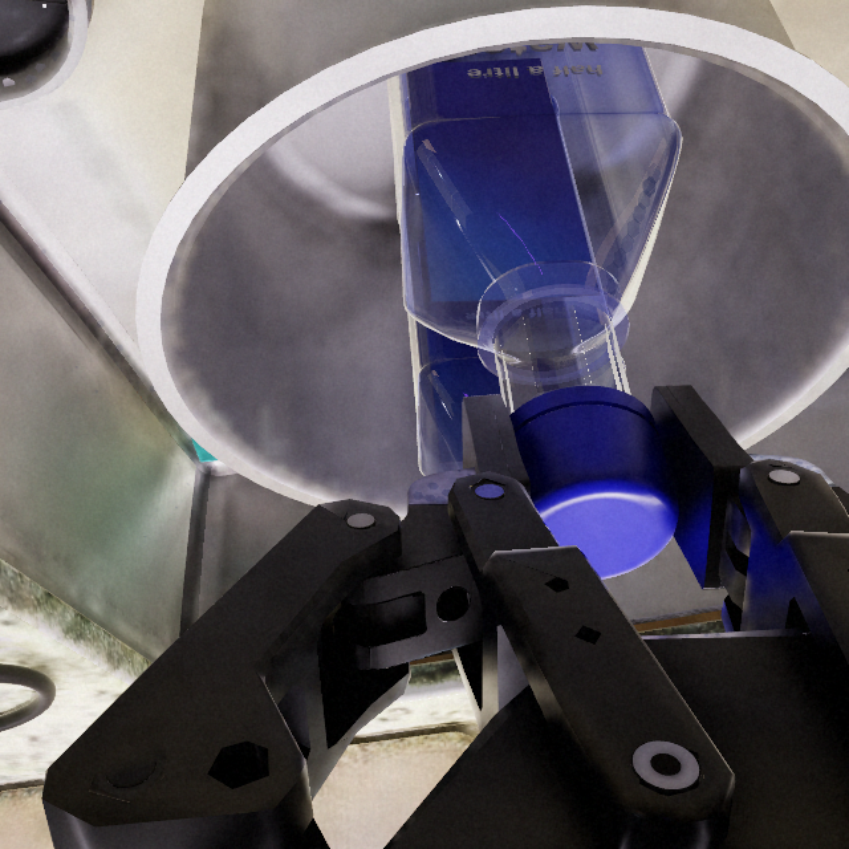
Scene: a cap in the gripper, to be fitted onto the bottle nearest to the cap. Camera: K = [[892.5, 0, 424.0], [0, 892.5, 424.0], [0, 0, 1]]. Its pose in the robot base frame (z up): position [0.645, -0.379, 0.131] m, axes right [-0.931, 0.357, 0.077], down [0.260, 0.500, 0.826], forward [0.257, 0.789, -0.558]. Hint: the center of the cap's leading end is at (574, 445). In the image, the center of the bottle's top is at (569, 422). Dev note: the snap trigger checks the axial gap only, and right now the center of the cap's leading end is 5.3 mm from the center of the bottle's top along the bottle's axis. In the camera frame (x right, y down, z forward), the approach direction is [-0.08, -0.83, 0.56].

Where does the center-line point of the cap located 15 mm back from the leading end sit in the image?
(587, 505)
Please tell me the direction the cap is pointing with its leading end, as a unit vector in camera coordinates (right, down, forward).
[-0.05, -0.71, 0.70]
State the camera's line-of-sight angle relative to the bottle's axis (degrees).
57
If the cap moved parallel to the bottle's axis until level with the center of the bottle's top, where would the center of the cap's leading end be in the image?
(569, 422)
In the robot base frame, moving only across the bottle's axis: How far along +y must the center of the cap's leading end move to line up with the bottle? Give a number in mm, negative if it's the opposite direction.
0.2
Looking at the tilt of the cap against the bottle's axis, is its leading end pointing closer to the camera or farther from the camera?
Farther
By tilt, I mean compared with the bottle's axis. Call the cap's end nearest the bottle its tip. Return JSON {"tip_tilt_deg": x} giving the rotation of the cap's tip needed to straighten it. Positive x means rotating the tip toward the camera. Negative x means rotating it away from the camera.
{"tip_tilt_deg": 10}
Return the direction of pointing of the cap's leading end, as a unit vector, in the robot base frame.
[0.04, 0.18, -0.98]
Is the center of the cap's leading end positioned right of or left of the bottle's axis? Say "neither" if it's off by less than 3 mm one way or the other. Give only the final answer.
neither
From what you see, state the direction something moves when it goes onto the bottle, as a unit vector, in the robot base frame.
[0.00, 0.00, -1.00]
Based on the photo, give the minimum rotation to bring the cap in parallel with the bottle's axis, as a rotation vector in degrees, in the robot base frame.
[-10, 2, 0]
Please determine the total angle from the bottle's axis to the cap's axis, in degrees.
10
